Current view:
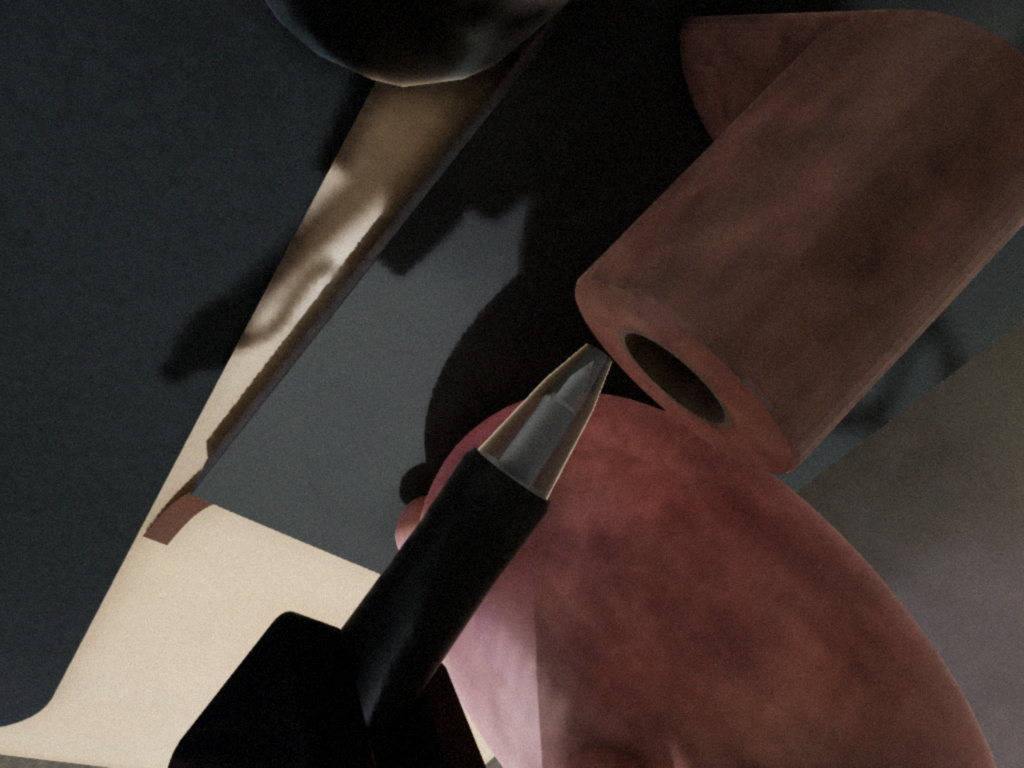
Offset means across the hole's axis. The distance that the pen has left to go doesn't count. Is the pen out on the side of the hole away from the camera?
No
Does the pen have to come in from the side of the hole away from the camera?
No
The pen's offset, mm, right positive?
-8 mm
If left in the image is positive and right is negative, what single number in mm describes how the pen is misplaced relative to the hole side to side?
+8 mm
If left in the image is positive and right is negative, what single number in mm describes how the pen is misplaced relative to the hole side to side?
+8 mm
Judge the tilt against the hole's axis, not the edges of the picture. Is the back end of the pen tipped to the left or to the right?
right
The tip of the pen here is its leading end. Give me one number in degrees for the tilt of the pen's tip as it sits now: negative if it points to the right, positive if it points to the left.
+9°
